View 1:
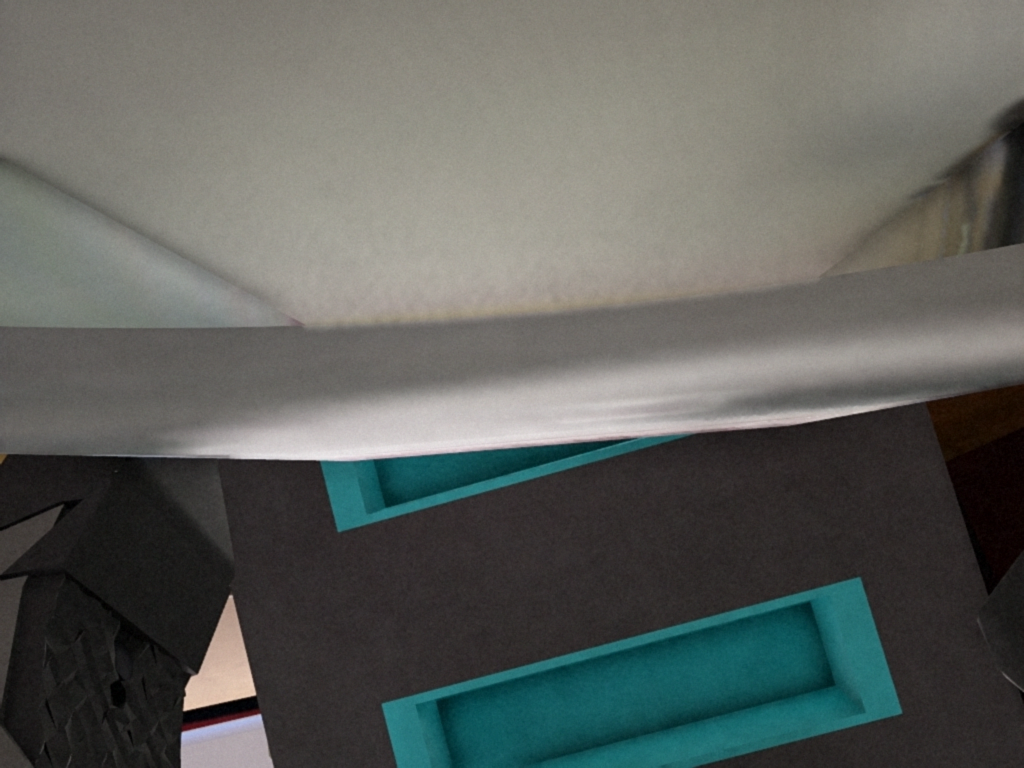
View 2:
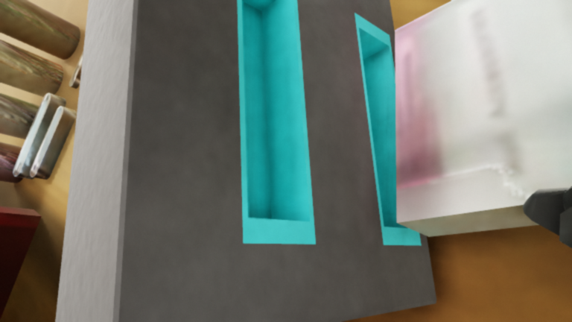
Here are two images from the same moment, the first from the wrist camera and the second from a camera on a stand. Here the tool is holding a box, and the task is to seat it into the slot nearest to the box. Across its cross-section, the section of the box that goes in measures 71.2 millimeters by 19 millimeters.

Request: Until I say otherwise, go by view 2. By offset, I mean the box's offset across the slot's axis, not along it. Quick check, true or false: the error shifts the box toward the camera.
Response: False

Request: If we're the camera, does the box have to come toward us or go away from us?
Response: toward us

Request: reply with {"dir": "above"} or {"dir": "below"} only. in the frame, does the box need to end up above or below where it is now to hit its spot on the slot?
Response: {"dir": "above"}

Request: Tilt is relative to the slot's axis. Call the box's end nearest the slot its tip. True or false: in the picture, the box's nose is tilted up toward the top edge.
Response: True

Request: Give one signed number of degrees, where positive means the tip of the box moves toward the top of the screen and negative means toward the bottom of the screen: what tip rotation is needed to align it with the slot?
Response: -2

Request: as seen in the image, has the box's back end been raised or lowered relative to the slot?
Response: it's been lowered.

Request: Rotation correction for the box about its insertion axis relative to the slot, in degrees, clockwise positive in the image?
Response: -11

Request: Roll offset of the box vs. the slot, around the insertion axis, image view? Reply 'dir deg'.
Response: cw 11
